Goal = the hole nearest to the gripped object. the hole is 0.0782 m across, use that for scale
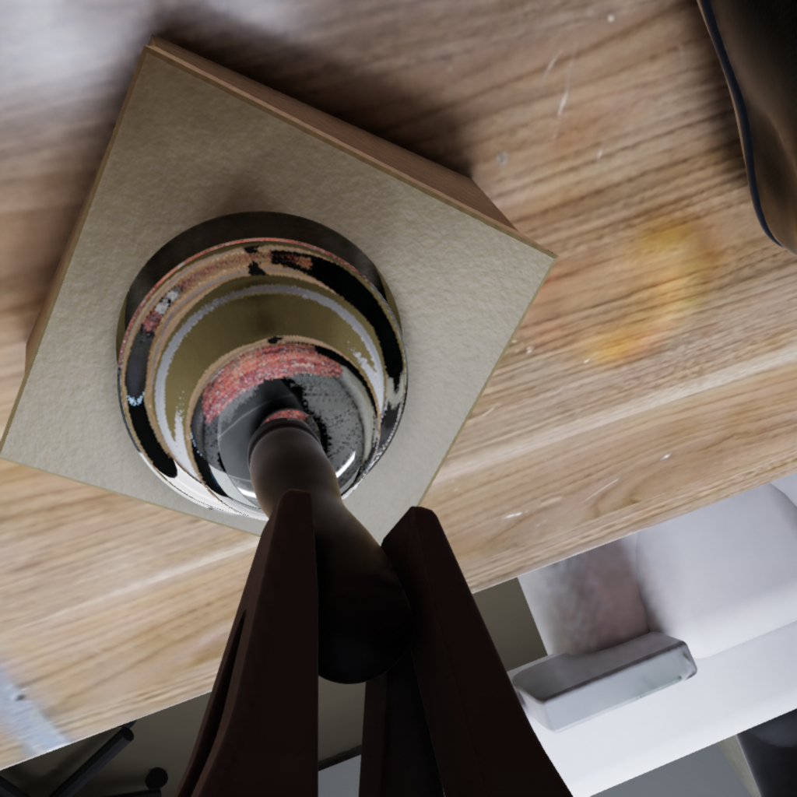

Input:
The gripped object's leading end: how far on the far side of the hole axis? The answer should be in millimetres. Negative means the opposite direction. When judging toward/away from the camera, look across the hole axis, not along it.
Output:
4
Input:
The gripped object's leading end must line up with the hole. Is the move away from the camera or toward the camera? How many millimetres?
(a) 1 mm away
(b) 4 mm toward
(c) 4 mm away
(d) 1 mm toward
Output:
b
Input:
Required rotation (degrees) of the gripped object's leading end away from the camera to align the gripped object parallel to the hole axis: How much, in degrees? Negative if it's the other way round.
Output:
-8
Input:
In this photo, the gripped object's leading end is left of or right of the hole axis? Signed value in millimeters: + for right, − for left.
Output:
0
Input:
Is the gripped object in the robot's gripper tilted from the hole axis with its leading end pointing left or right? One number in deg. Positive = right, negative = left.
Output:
-3
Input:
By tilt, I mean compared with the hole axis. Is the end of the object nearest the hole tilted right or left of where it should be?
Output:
left
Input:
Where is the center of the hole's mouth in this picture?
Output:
x=264, y=353
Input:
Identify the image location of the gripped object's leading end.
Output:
x=268, y=382
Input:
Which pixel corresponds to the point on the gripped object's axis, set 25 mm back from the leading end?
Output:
x=277, y=407
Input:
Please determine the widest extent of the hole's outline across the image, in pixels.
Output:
286 px
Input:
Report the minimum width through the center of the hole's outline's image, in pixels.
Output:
265 px
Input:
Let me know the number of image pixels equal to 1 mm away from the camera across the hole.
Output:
3.4
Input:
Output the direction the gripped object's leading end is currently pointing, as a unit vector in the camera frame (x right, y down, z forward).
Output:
[-0.23, -0.26, 0.94]
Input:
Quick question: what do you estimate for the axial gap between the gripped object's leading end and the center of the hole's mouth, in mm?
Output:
11 mm
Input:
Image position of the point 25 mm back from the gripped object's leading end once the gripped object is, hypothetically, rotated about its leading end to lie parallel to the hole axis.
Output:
x=274, y=422
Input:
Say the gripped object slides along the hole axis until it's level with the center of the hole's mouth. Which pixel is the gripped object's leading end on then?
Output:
x=266, y=367
